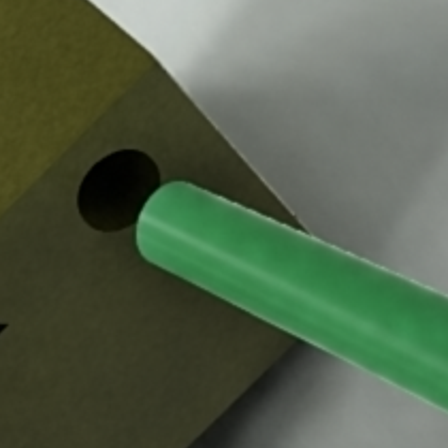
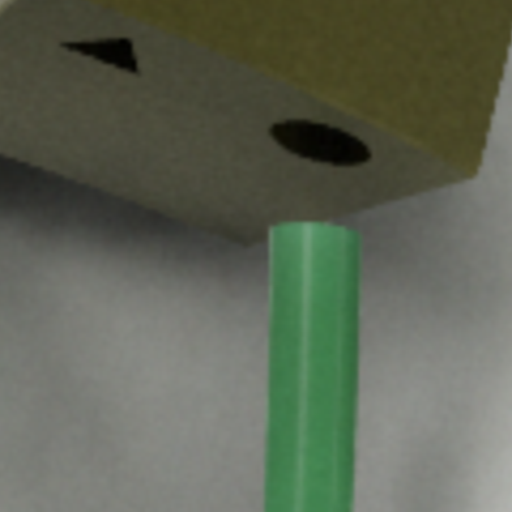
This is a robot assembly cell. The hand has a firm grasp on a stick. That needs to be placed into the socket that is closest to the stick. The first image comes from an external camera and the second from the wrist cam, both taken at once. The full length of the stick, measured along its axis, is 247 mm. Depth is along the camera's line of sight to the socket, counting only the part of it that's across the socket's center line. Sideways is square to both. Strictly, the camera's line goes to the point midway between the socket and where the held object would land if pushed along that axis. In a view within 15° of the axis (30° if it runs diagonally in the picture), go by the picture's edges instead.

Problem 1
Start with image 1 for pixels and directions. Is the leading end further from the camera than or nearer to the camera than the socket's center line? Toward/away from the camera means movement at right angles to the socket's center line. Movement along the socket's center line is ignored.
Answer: nearer
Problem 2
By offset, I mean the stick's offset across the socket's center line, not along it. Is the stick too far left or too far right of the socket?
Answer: right
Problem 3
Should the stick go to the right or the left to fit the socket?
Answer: It should go to the left.
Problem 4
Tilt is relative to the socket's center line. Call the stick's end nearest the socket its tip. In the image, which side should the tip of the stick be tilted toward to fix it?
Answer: Right
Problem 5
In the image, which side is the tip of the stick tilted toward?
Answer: Left
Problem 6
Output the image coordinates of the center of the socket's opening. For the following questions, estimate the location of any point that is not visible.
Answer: [119, 191]
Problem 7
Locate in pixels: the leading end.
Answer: [170, 222]
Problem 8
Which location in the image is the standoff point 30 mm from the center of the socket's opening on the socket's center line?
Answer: [290, 368]
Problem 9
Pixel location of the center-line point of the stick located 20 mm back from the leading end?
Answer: [332, 300]
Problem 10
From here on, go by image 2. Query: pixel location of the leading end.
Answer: [316, 232]
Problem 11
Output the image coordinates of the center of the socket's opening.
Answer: [320, 143]
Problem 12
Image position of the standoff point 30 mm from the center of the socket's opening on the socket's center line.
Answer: [240, 434]
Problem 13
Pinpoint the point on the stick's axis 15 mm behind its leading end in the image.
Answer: [311, 390]
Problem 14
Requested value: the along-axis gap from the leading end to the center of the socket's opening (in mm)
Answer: 9.2
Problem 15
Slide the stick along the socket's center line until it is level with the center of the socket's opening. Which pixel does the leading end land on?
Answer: [339, 146]
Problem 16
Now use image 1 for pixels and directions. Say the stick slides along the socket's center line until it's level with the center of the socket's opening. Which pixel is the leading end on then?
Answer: [122, 175]
